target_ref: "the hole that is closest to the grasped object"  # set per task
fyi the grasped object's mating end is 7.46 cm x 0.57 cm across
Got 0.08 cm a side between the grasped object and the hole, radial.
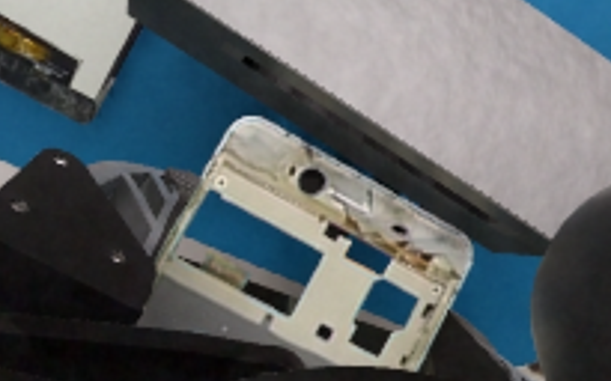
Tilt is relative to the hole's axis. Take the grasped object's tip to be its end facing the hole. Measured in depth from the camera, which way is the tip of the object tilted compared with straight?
Toward the camera
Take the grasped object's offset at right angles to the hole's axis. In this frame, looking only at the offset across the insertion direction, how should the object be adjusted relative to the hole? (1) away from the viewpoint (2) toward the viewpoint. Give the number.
2
